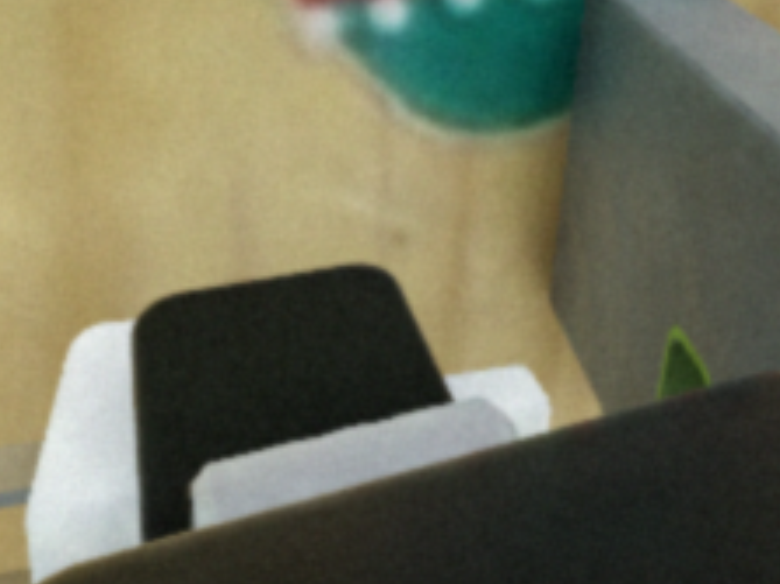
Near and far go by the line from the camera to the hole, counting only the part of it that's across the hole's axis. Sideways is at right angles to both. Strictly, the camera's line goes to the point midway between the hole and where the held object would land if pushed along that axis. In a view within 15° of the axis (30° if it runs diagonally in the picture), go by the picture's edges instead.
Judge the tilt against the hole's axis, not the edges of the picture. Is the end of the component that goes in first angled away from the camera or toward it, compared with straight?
away
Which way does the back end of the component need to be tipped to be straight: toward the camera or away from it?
The back end needs to be tipped away from the camera.
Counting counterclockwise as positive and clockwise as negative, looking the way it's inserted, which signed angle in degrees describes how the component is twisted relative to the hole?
9°
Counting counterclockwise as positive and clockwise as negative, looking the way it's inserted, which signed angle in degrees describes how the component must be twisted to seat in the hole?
-9°
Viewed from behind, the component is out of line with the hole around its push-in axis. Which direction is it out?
Counterclockwise
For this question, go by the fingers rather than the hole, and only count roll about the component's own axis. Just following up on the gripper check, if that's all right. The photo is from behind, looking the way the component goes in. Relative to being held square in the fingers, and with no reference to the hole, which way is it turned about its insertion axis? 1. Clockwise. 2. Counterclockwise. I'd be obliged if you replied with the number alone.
2
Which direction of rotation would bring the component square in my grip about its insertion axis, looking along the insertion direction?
Clockwise
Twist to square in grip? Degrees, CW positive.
+10°
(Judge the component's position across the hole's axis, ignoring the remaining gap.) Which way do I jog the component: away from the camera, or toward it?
away
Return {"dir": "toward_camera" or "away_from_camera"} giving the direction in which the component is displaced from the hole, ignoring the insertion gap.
{"dir": "toward_camera"}
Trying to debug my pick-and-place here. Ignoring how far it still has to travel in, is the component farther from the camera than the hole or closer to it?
Closer
